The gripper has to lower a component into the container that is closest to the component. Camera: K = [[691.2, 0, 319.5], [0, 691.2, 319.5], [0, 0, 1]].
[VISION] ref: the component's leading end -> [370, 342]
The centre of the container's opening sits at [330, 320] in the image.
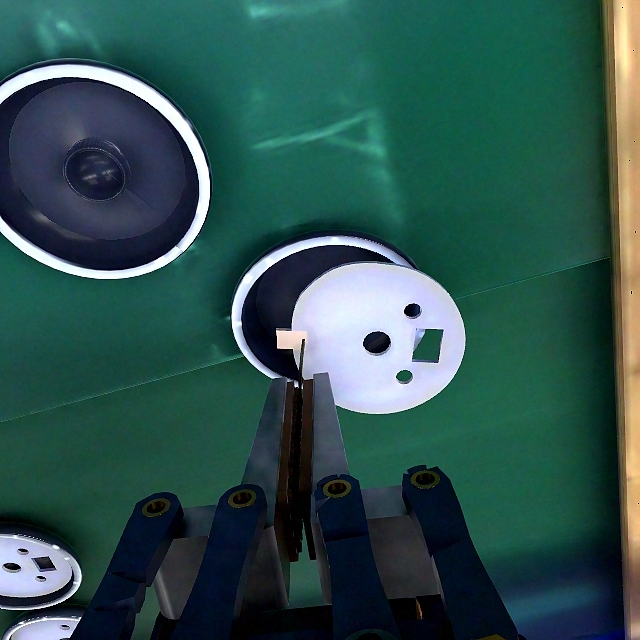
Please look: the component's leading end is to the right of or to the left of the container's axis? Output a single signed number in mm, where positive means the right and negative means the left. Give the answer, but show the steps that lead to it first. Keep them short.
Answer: Leading end at [370, 342], container at [330, 320]
Gap along the axis ≈ 15.7 mm
Pushed straight in, it lands at [364, 311]
Its miss has a component of 34.4 px to the right
Scale that way ≈ 3.0 px/mm
Offset = 34.4 / 3.0 = 11.5 mm
=> 11.5
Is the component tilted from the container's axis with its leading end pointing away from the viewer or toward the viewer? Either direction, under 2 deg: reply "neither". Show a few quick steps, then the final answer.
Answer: If it were straight, the component would be seen about 41° from end-on
It's seen about 30° from end-on
Its rear end leans 41 - 30 = 11° toward the viewer, so its leading end points away from the viewer
=> Away
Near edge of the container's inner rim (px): [318, 245]
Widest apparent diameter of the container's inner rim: 176 px
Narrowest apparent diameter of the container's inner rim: 138 px
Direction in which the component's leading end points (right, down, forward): [-0.02, -0.47, 0.88]
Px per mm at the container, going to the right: 3.0
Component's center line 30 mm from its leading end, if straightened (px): [382, 411]
